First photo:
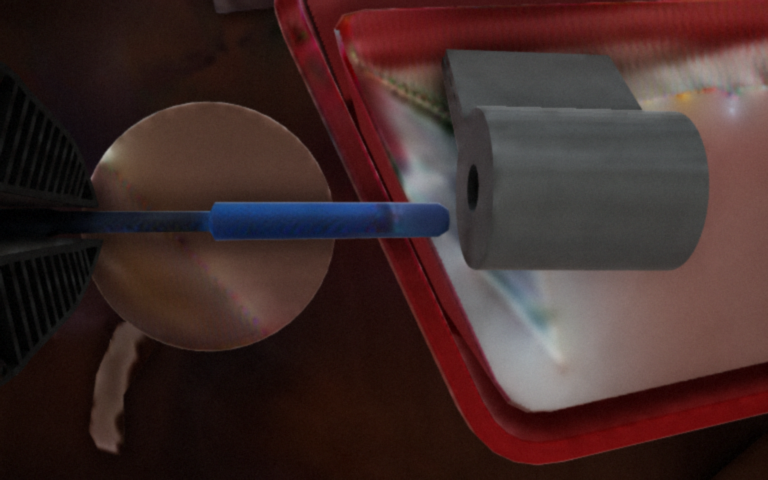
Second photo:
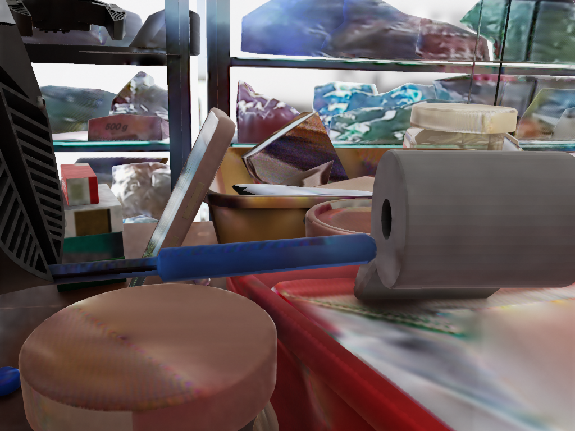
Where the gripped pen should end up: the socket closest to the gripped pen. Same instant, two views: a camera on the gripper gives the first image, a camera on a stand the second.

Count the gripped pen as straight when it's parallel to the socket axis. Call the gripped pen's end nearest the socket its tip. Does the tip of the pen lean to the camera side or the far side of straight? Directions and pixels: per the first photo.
It leans to the camera side, by 5°.

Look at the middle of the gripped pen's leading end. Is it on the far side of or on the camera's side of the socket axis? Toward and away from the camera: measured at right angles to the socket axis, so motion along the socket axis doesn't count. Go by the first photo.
Far side

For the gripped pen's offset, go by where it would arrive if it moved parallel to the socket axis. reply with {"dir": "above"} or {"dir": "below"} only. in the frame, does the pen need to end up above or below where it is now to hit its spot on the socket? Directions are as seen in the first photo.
{"dir": "above"}

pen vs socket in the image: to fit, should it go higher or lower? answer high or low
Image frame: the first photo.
high

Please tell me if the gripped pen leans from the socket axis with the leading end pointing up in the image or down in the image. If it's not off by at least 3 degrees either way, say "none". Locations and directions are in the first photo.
none
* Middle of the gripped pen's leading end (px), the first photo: [448, 219]
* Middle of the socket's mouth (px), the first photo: [472, 188]
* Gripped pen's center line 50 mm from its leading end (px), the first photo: [230, 221]
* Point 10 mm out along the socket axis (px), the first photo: [428, 187]
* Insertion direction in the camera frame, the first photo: [0.99, 0.01, 0.12]
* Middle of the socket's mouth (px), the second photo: [386, 219]
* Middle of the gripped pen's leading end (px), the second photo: [374, 247]
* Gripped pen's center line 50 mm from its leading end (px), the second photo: [176, 264]
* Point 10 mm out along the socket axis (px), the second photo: [349, 219]
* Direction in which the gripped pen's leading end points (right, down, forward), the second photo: [1.00, -0.08, 0.06]
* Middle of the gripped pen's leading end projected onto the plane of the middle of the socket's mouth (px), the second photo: [391, 247]
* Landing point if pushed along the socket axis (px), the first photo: [466, 220]
